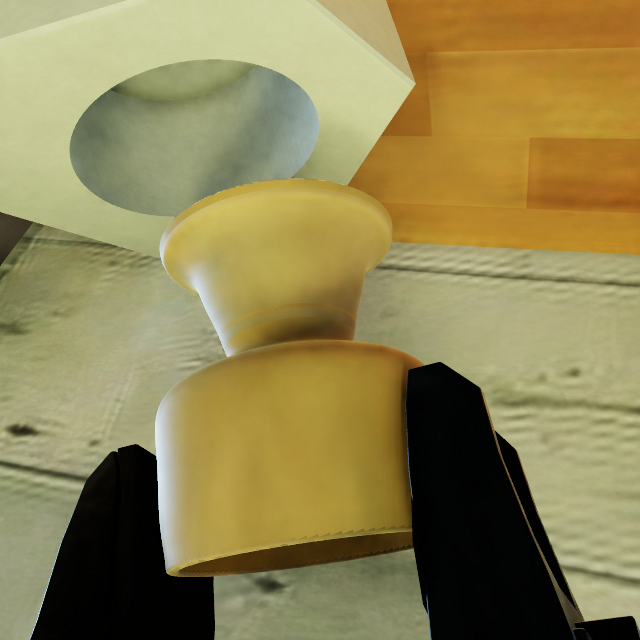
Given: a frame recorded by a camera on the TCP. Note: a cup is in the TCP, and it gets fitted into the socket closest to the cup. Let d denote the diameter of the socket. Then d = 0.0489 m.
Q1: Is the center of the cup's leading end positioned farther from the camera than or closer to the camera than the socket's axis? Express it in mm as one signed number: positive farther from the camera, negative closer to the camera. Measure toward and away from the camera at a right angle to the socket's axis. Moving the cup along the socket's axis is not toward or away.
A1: -1.4

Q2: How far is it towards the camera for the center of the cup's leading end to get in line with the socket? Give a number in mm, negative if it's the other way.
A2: -1.4

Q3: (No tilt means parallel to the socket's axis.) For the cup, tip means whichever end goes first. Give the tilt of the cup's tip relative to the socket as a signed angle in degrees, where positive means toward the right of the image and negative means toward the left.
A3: +6°

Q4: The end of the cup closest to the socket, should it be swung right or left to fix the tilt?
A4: It should be swung left.

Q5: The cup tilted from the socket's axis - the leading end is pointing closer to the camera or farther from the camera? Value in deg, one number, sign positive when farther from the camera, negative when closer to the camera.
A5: 1

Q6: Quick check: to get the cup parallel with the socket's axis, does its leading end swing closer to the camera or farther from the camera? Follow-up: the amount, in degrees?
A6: 1° closer

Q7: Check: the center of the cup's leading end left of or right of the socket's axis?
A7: right

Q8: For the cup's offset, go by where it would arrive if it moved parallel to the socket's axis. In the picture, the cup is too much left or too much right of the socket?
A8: Too much right

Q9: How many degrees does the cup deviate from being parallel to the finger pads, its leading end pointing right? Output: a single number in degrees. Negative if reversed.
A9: 0
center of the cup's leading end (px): (277, 243)
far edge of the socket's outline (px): (217, 212)
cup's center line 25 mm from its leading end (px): (293, 370)
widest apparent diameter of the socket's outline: 252 px
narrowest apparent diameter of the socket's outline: 154 px
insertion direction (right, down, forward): [-0.23, -0.90, 0.36]
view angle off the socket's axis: 54°
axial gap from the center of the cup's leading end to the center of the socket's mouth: 24.9 mm
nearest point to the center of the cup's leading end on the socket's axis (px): (222, 258)
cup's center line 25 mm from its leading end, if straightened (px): (308, 368)
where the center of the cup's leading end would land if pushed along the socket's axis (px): (250, 134)
